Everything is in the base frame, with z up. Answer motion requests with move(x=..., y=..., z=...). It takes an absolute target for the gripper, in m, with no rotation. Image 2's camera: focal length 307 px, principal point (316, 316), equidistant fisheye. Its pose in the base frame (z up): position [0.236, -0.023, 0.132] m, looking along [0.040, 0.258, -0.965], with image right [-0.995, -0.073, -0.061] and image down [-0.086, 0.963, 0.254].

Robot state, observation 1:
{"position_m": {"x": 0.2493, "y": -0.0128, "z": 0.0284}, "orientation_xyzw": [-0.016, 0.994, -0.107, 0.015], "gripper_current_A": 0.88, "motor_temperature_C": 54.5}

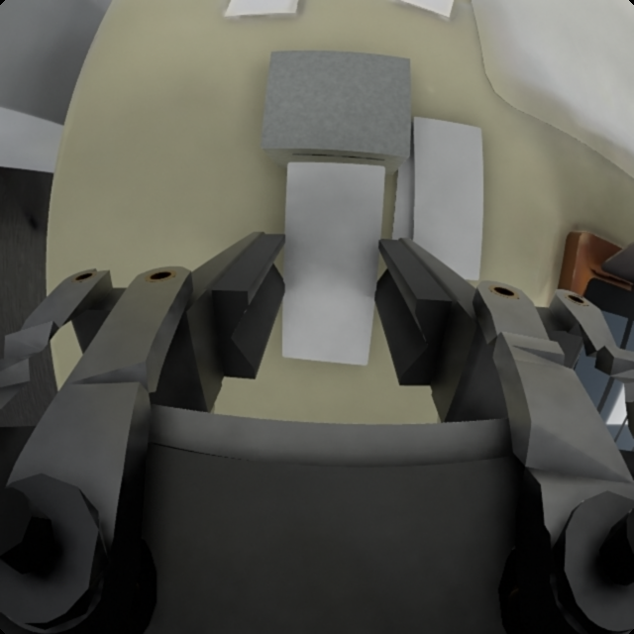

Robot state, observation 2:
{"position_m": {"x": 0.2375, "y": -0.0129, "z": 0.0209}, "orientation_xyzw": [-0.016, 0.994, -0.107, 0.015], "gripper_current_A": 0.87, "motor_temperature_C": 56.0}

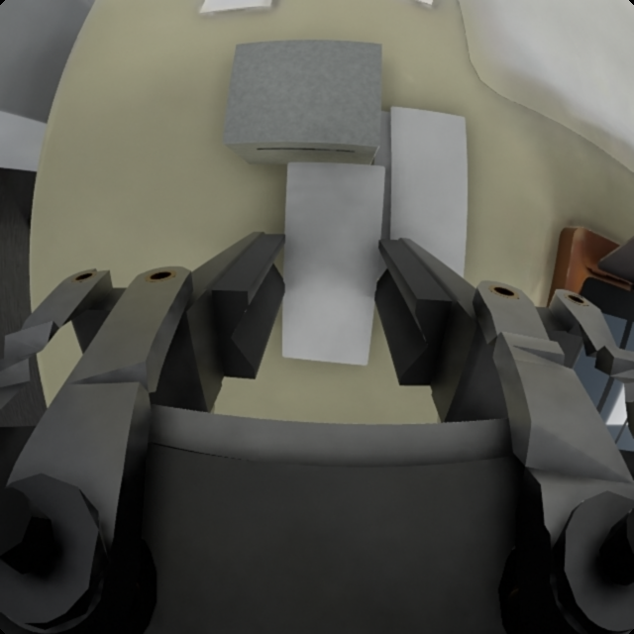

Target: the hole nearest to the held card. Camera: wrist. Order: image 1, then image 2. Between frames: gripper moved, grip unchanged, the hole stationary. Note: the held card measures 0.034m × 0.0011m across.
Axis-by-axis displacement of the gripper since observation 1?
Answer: {"x": -0.0118, "y": -0.0001, "z": -0.0075}

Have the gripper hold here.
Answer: move(x=0.2375, y=-0.0129, z=0.0209)
